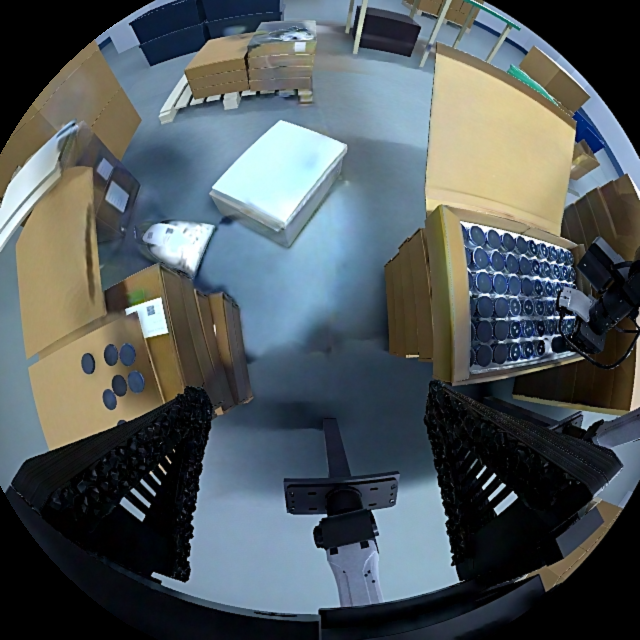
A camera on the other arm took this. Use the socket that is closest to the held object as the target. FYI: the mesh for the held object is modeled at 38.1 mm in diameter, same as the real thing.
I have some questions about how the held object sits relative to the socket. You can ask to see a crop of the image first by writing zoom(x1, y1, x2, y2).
zoom(500, 300, 600, 400)
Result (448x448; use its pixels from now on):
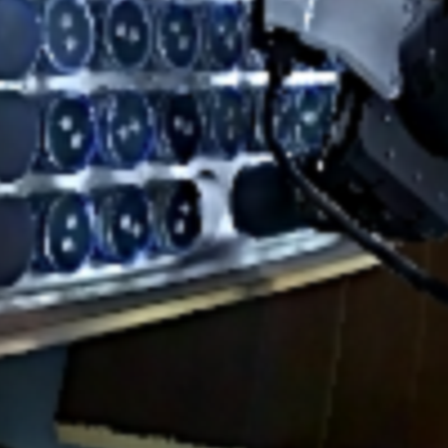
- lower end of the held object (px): [254, 203]
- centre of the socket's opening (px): [203, 207]
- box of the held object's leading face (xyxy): [234, 166, 274, 240]
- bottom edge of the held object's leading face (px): [257, 240]
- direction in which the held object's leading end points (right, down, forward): [0.03, 0.26, 0.97]
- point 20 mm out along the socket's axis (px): [231, 210]
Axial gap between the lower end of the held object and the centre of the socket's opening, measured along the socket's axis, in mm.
Hard to tell from this far: about 0 to 64 mm. A closer look would settle it.
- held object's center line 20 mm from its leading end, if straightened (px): [283, 205]
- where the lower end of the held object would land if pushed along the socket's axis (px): [216, 200]
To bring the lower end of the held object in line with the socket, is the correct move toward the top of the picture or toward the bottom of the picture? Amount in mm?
Unclear from this view: probably between 4 mm up and 6 mm down. A closer look or another angle would help.
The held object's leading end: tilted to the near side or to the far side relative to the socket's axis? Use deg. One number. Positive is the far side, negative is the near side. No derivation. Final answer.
4
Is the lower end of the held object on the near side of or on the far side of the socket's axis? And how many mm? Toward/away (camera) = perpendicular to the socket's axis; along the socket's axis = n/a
Unclear from this view: probably between 5 mm to the far side and 24 mm to the far side. I'd look again from closer, or from another side.
